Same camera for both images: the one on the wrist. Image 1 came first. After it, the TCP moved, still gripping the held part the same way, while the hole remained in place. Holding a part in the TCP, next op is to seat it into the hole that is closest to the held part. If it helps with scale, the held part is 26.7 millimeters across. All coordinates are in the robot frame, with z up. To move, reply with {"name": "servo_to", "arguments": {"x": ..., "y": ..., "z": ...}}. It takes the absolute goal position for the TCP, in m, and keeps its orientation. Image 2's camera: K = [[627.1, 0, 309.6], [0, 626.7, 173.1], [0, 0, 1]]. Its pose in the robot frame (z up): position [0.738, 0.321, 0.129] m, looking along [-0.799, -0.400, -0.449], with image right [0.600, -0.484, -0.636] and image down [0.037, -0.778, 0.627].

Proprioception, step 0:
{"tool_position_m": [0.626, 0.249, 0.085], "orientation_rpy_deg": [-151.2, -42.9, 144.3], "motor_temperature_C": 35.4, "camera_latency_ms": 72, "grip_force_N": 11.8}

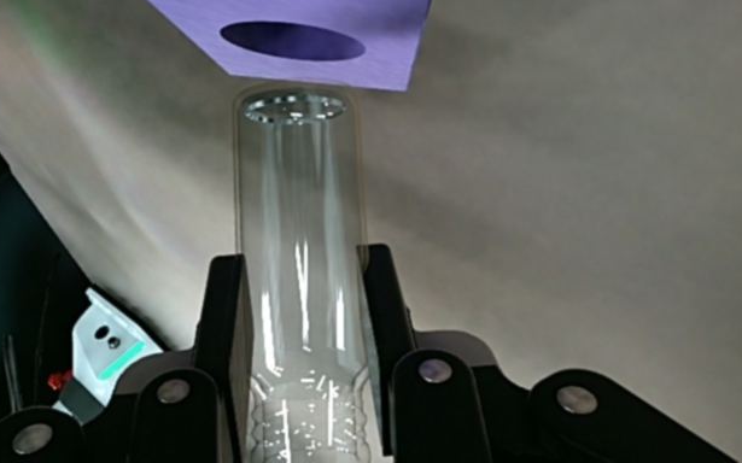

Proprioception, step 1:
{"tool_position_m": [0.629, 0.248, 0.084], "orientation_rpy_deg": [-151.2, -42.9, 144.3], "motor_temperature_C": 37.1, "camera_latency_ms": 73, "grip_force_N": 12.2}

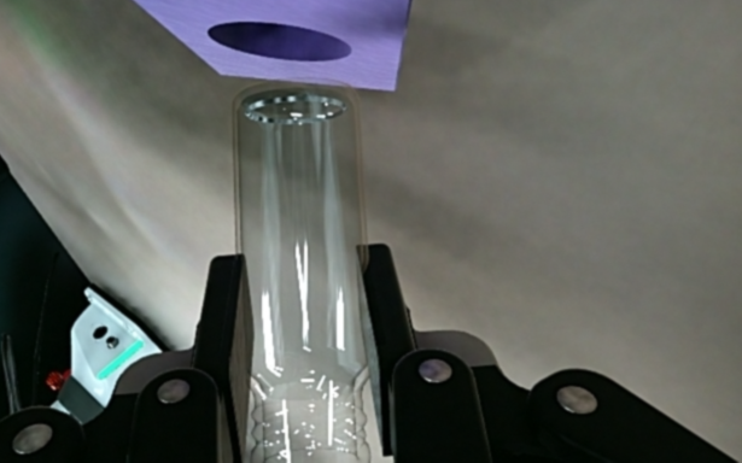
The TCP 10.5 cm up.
{"name": "servo_to", "arguments": {"x": 0.629, "y": 0.248, "z": 0.189}}
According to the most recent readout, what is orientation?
[-151.2, -42.9, 144.3]
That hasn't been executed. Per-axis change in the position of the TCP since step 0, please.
[0.003, -0.001, -0.001]
